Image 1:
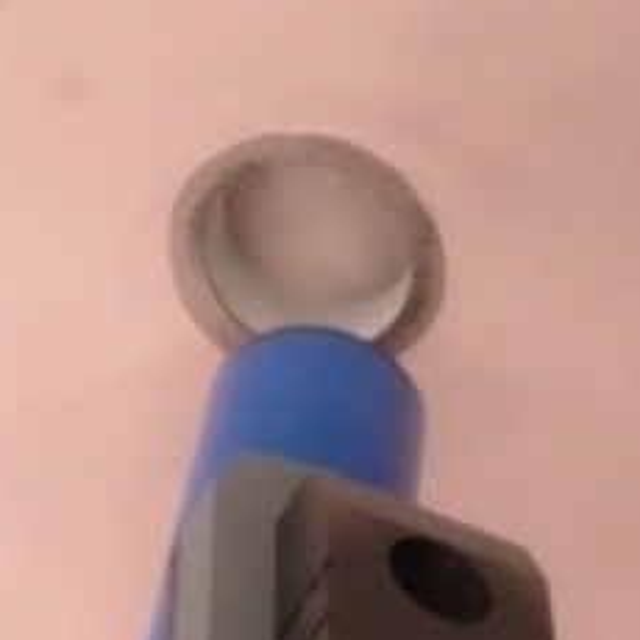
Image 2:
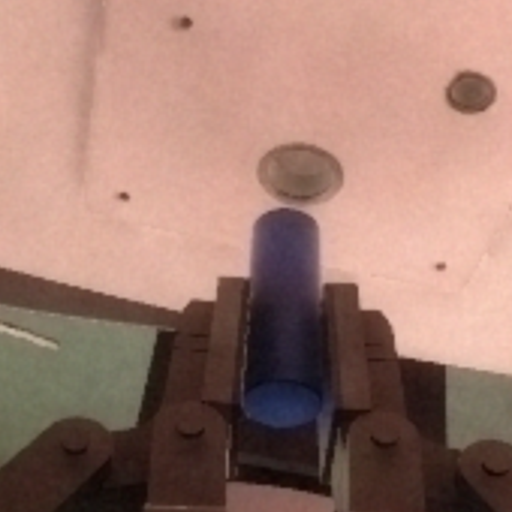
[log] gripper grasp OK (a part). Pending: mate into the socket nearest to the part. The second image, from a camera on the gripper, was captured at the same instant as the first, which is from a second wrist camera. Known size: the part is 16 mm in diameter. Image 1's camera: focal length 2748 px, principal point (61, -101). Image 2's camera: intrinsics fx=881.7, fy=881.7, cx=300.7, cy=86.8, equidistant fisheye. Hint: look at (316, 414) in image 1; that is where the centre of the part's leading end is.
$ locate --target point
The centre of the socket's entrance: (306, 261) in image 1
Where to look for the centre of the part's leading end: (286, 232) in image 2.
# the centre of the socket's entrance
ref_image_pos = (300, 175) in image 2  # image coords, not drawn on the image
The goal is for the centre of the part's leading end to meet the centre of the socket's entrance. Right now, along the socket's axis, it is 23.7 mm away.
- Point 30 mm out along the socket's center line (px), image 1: (238, 449)
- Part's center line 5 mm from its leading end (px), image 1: (308, 456)
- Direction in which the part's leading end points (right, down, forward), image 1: [0.19, -0.42, 0.89]
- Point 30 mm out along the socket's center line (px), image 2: (290, 265)
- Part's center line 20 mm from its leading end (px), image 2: (284, 295)
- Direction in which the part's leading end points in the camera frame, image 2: [0.00, -0.55, 0.83]
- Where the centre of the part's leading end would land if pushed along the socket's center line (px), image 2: (294, 162)
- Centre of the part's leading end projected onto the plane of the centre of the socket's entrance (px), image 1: (362, 269)
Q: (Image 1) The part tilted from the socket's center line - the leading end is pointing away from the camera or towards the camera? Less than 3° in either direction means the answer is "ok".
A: Towards
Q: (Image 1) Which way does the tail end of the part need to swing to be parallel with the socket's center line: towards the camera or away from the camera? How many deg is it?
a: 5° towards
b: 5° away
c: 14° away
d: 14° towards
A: a
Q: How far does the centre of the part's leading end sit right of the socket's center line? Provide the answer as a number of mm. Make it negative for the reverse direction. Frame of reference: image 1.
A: 4.4
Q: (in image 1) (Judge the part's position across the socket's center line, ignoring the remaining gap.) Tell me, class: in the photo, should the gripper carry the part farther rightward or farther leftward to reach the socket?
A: It should carry it farther leftward.
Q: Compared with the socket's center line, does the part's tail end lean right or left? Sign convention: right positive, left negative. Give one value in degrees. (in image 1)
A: 4
